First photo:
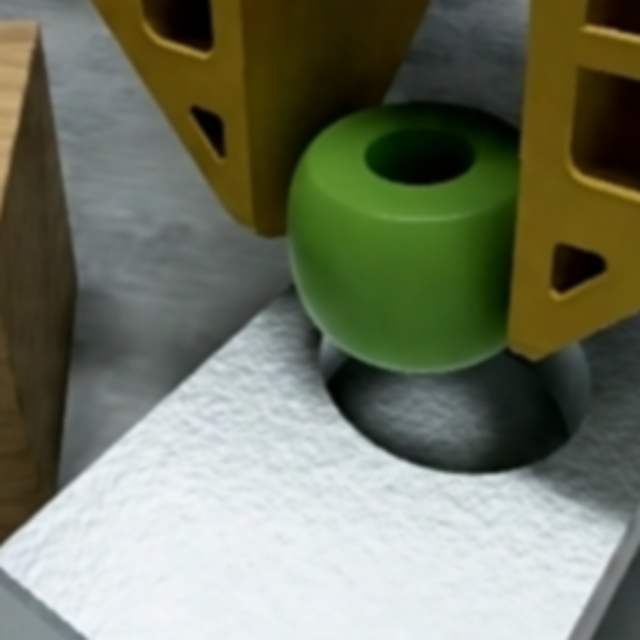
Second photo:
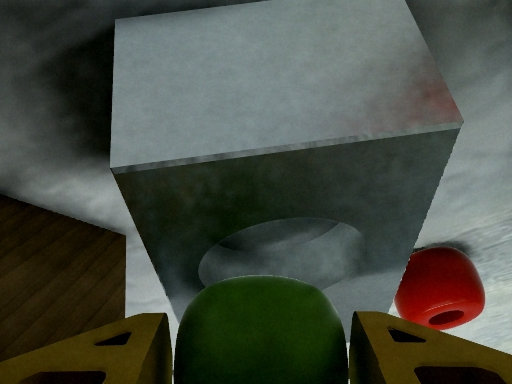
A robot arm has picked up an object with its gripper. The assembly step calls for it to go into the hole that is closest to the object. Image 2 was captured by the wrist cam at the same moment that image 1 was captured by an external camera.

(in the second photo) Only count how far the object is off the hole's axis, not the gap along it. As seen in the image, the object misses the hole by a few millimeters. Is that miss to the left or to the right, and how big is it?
To the left, 5.2 mm

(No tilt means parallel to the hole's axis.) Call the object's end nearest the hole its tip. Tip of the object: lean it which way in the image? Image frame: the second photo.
Left
